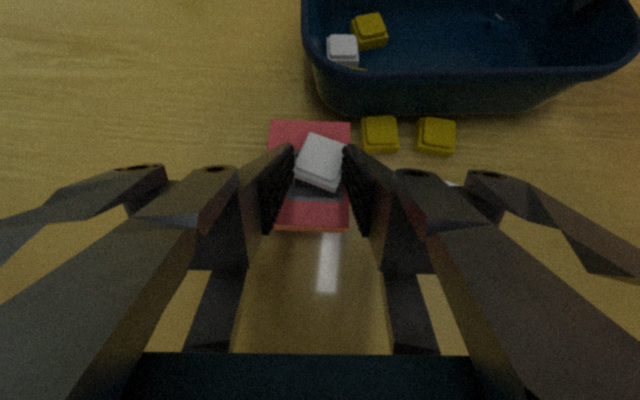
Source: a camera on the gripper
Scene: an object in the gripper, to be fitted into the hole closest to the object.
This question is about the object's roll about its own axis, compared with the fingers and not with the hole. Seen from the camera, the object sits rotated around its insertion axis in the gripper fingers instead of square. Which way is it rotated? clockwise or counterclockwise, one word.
clockwise
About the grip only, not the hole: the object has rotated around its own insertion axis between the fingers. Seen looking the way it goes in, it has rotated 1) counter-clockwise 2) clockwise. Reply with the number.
2
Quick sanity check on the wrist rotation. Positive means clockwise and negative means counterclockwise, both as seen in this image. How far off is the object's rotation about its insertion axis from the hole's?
20°
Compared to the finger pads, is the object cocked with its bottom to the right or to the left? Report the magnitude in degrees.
Right, 1°
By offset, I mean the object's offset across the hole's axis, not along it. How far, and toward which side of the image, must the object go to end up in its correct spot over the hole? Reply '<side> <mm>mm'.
left 4.1mm
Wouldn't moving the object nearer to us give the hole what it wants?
Yes
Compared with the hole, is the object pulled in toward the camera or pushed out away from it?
Pushed out
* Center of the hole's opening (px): (316, 175)
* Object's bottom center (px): (322, 165)
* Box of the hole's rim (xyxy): [291, 153, 339, 198]
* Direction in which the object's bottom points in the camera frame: [0.00, 0.27, 0.96]
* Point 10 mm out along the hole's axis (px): (316, 169)
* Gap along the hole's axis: 4.6 mm
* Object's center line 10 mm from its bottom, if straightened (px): (322, 158)
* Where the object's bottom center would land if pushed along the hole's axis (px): (322, 168)
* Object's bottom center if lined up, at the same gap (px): (316, 172)
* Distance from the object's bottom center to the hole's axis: 6.6 mm
